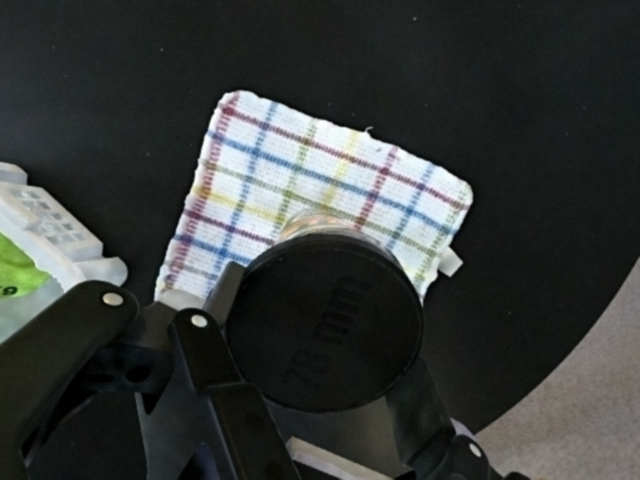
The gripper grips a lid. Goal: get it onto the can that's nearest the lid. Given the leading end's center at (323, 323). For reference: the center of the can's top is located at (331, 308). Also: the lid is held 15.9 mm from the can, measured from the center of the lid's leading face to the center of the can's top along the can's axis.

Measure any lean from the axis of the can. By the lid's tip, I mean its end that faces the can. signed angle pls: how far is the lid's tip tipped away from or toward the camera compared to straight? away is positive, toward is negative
-11°

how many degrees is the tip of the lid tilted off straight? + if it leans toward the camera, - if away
+11°
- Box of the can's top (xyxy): [250, 227, 410, 384]
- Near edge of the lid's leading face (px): (302, 235)
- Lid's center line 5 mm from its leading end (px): (323, 331)
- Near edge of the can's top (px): (314, 228)
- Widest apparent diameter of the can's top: 164 px
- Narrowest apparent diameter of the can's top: 157 px
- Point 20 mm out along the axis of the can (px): (336, 325)
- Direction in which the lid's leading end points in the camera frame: [-0.03, -0.34, 0.94]
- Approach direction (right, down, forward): [-0.05, -0.14, 0.99]
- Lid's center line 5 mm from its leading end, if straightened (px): (323, 328)
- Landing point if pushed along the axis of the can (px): (320, 310)
